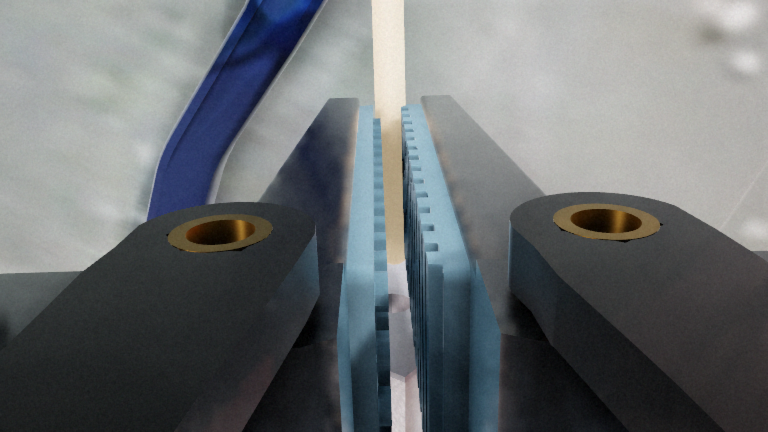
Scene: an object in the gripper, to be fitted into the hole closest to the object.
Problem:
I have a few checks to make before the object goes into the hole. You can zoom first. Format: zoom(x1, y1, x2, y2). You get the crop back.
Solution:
zoom(200, 70, 510, 380)
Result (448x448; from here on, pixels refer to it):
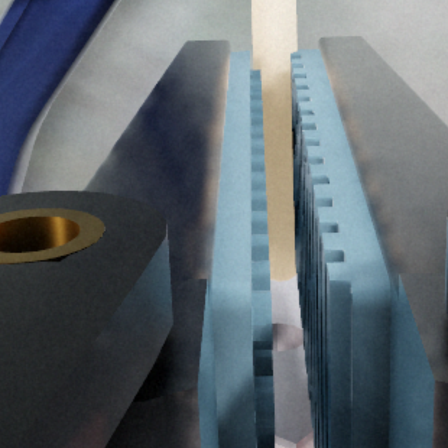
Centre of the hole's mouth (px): (277, 336)
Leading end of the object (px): (280, 276)
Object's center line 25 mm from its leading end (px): (275, 46)
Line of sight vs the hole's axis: 62 degrees
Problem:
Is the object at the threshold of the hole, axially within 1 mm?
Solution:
No
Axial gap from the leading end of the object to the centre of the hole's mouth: 8.8 mm
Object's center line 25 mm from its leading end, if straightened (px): (278, 49)
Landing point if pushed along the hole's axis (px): (281, 348)
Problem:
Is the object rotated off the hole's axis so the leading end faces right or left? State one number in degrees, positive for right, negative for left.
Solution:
1
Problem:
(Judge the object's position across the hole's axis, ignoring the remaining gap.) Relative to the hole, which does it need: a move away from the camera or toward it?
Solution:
away
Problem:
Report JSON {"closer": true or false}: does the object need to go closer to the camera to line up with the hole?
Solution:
{"closer": false}
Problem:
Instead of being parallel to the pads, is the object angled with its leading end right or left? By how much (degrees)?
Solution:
0 degrees
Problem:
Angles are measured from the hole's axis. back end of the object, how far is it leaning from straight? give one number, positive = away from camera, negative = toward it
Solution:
+4°
